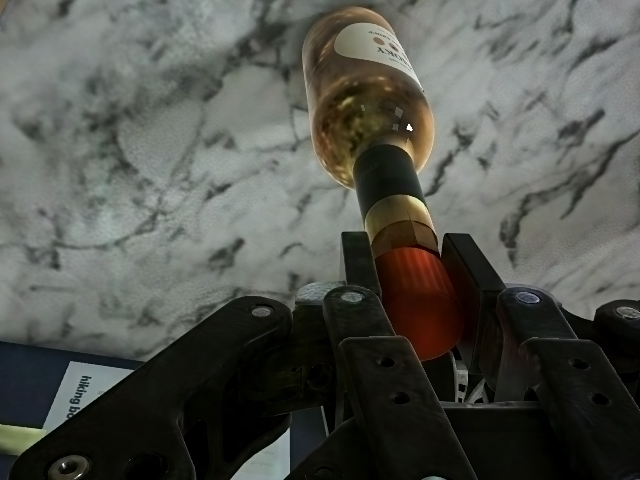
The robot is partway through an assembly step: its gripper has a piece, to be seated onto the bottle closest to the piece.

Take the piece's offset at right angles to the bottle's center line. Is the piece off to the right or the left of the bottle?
It's off to the left.
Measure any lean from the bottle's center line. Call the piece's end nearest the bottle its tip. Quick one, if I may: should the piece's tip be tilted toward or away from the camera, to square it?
Toward
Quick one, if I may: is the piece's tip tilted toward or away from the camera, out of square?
Away
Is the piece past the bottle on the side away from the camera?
No
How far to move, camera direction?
4.6 mm away from the camera.
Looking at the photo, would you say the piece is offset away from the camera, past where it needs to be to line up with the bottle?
No
